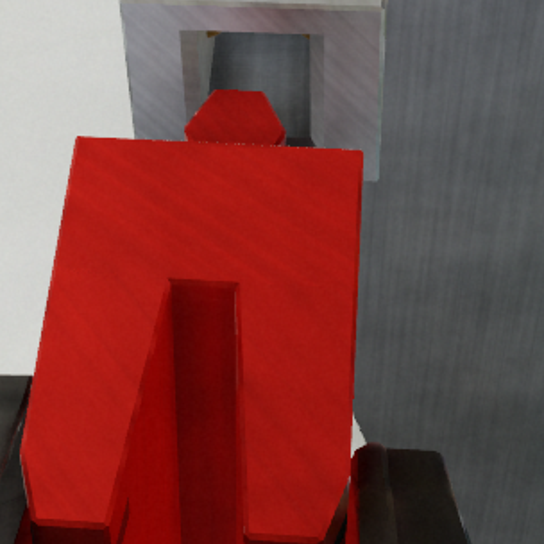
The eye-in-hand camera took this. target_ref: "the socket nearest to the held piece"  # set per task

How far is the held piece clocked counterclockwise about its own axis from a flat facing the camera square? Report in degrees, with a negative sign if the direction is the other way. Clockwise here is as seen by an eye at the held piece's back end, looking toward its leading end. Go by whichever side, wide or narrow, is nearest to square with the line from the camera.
4
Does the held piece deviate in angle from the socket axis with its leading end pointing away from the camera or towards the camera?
Away
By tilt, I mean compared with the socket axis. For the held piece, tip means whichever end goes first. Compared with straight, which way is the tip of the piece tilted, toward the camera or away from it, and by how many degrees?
Away from the camera, 5°
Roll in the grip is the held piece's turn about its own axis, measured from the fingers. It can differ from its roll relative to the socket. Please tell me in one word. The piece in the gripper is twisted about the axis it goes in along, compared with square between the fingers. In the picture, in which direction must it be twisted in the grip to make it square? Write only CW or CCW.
CW
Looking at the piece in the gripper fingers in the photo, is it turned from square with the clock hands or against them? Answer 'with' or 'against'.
against
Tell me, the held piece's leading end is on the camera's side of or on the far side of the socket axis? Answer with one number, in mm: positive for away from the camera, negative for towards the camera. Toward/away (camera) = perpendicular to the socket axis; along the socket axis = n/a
2.4
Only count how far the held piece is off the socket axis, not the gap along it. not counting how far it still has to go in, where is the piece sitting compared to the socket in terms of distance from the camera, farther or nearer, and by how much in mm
farther, 2.4 mm
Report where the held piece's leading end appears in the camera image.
[239, 139]
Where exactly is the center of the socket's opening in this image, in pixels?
[253, 95]
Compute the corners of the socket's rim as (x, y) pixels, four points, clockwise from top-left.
[186, 34], [317, 39], [316, 153], [194, 148]
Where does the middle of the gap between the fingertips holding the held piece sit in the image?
[204, 410]
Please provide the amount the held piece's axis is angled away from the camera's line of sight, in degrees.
46 degrees
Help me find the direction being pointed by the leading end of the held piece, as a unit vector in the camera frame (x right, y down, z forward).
[0.10, -0.73, 0.67]
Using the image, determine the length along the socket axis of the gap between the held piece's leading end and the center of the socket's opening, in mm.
2.8 mm
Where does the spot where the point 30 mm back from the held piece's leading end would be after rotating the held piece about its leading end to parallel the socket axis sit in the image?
[206, 452]
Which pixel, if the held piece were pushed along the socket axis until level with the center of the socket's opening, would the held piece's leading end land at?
[241, 113]
